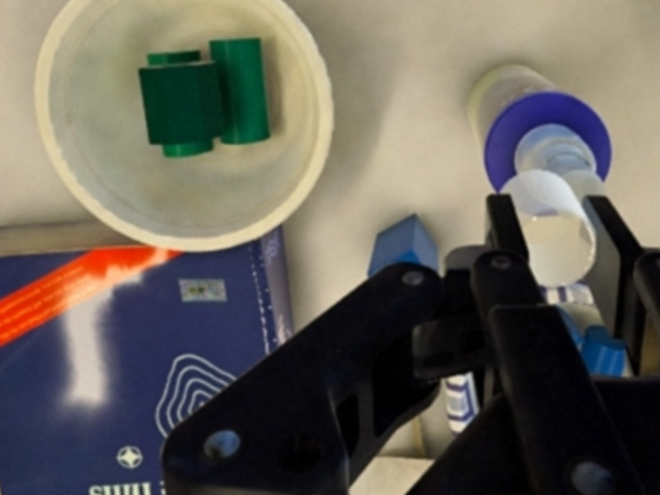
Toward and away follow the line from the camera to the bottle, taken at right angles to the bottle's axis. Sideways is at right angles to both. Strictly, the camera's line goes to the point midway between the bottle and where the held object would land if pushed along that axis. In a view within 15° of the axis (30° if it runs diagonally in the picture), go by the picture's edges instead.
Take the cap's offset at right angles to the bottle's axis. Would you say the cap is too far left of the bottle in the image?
Yes
